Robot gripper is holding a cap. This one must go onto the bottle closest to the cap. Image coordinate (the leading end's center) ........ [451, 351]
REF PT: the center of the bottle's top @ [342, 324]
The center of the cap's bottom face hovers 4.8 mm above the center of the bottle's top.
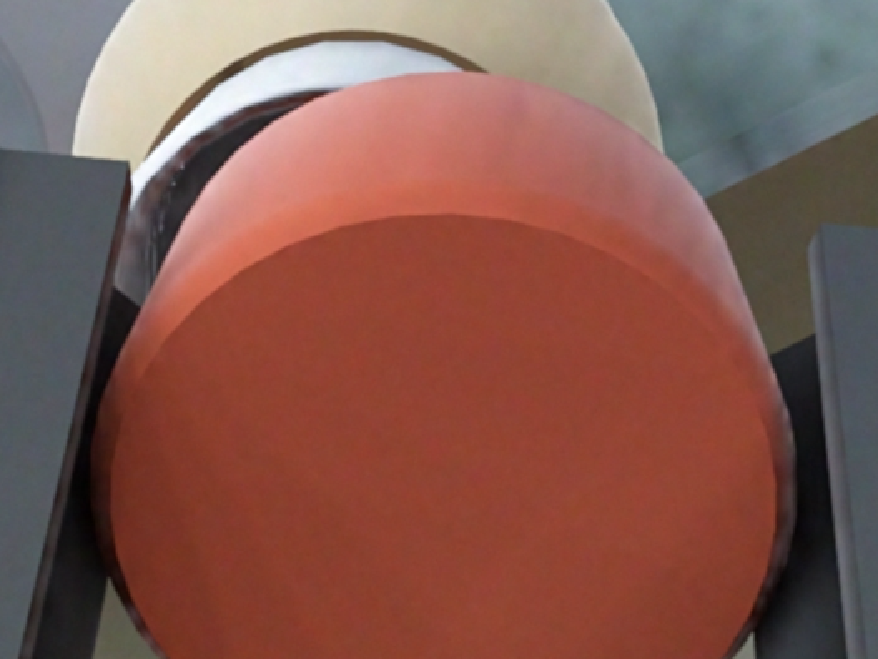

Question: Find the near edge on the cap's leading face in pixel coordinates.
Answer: [474, 71]
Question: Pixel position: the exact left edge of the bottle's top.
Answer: [85, 306]
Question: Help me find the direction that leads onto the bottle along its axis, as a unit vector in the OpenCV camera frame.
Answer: [-0.03, -0.19, 0.98]
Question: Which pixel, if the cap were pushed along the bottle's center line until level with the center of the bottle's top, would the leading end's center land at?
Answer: [450, 329]
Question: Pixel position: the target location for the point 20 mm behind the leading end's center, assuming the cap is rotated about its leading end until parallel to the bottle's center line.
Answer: [455, 471]
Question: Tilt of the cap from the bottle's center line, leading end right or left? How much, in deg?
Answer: Right, 1°
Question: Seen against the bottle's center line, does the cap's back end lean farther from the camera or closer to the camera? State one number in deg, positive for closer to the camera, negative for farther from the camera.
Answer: -9
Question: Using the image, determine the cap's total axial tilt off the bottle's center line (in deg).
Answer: 9°
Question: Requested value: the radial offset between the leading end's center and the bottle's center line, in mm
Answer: 7.7 mm
